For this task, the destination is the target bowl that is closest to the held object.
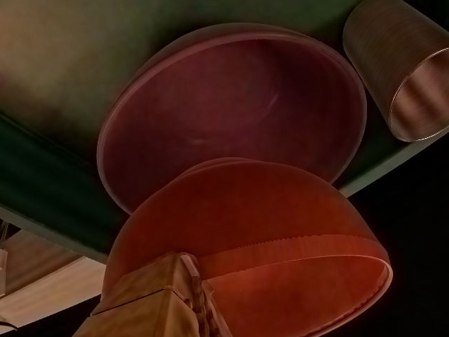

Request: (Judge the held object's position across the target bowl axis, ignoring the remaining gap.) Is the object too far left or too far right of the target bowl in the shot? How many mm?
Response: Left, 16 mm
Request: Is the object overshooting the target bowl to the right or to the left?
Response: left
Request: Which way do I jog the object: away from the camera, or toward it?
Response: toward
